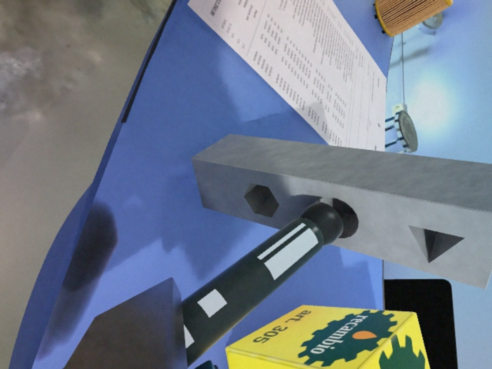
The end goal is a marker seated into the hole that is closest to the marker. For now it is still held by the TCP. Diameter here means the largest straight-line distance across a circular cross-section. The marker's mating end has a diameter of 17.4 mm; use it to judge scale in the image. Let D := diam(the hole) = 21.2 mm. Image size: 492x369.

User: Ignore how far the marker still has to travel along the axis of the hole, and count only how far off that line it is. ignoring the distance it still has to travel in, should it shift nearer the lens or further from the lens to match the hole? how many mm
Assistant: further from the lens, 1.0 mm
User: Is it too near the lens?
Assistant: Yes
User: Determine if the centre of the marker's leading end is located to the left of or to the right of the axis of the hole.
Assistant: Left
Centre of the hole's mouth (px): [334, 218]
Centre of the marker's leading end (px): [327, 218]
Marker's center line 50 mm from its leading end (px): [244, 284]
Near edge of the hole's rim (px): [345, 202]
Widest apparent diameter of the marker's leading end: 38 px
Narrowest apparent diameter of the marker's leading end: 26 px
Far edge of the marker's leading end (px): [320, 229]
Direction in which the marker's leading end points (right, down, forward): [0.71, -0.39, 0.58]
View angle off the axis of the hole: 41°
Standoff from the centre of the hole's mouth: 3.6 mm
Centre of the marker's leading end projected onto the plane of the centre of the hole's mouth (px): [330, 214]
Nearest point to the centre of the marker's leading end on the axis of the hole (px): [331, 222]
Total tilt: 12°
